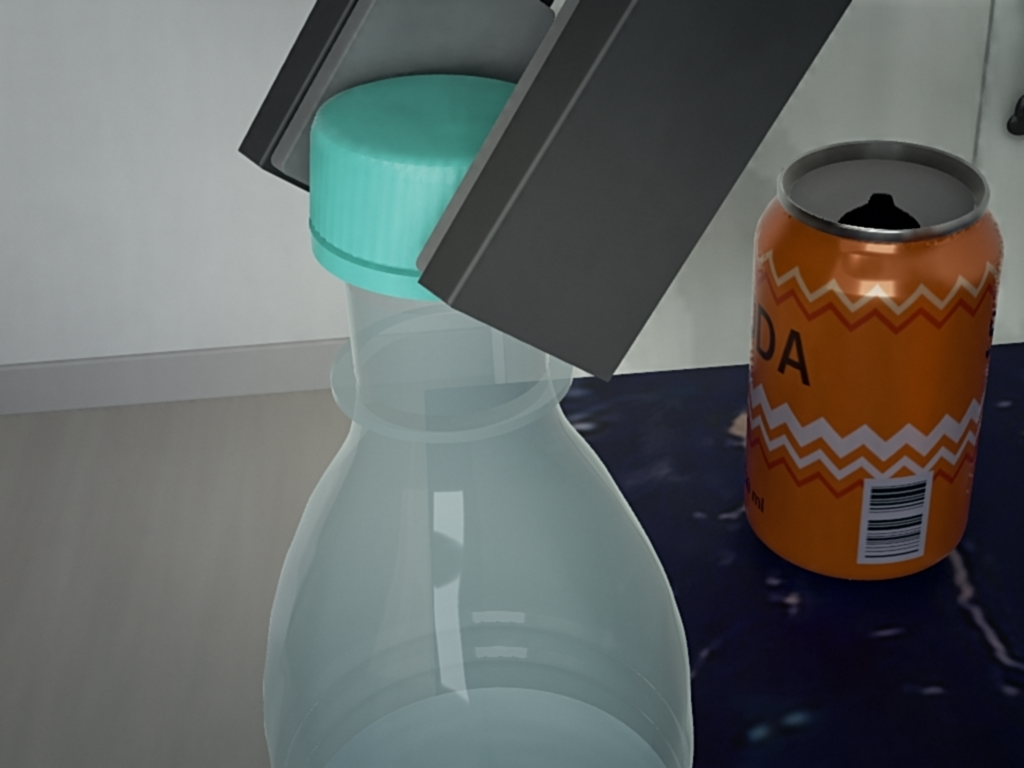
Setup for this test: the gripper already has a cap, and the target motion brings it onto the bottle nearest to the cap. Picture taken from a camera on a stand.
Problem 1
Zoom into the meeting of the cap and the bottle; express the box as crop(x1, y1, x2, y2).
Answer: crop(170, 0, 740, 570)
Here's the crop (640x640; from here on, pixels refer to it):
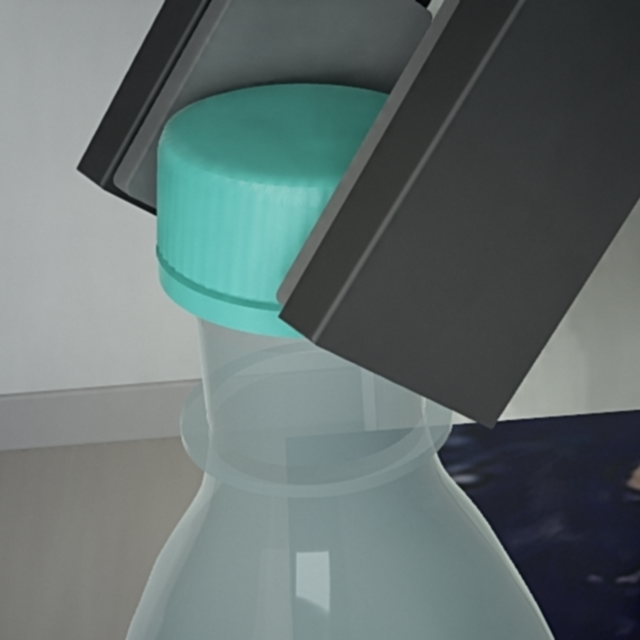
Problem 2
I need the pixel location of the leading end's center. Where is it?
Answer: (307, 271)
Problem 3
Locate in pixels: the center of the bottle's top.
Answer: (316, 405)
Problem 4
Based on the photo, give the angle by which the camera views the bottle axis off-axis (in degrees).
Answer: 58.2
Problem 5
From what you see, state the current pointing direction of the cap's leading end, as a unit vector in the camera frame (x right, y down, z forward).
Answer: [-0.03, 0.87, 0.50]
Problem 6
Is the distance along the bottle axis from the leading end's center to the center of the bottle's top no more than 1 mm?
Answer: no
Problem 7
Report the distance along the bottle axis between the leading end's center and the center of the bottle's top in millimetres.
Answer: 17.2 mm
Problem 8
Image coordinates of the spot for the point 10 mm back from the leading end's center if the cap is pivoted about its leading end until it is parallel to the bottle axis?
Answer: (301, 189)
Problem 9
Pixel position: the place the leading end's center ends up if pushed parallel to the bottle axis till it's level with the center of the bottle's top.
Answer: (318, 401)
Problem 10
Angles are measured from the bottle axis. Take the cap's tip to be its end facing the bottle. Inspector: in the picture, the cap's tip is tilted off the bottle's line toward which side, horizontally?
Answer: Left
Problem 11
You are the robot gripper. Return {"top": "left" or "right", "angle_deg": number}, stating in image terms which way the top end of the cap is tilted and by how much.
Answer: {"top": "right", "angle_deg": 4.8}
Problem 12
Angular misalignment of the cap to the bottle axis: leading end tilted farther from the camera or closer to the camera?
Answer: closer
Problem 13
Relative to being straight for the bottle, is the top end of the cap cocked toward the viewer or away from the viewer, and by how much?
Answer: Away from the viewer, 2.6°
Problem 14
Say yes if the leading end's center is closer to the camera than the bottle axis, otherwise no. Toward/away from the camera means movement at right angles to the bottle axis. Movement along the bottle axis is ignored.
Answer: no
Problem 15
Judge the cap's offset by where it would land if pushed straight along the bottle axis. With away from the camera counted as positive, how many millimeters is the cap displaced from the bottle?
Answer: 0.8 mm
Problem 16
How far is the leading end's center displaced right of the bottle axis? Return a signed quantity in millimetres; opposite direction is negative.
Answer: 0.3
